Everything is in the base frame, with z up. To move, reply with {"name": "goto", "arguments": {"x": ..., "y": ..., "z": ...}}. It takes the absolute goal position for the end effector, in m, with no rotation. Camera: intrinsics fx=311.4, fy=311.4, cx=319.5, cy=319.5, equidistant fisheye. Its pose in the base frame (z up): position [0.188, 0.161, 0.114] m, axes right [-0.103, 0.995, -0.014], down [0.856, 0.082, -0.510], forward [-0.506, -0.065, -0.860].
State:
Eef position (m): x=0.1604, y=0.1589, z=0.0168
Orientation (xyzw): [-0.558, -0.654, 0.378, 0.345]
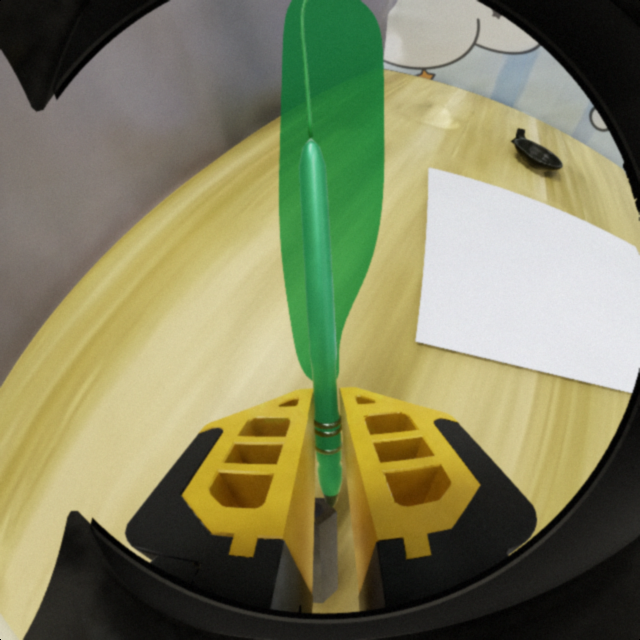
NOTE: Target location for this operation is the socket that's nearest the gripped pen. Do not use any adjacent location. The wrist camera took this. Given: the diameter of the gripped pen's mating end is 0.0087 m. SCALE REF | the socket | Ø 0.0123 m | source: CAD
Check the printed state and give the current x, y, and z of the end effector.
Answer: x=0.1604, y=0.1589, z=0.0168
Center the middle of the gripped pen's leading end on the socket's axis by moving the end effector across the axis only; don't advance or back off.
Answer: {"name": "goto", "arguments": {"x": 0.1604, "y": 0.1496, "z": 0.0147}}
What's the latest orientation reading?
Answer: [-0.558, -0.654, 0.378, 0.345]
